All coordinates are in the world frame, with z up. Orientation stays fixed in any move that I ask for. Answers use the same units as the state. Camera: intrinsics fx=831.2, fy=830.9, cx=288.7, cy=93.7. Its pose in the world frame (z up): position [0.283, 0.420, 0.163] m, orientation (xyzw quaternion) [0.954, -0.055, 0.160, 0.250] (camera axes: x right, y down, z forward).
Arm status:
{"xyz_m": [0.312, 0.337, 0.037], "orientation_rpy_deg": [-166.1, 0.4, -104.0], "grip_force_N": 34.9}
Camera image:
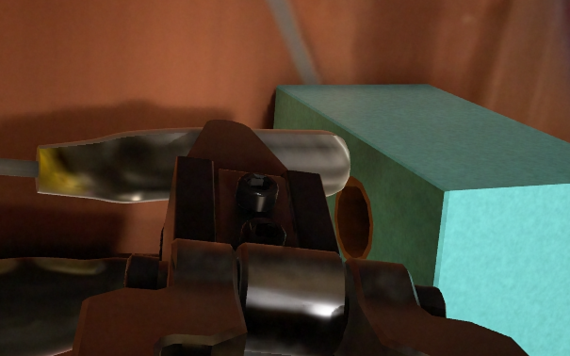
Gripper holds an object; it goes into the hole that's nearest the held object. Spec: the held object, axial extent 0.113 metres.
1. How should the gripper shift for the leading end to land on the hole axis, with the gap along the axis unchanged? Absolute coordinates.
[0.309, 0.322, 0.034]

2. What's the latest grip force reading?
34.9 N

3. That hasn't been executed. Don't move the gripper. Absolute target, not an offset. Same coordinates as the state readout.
[0.312, 0.337, 0.037]
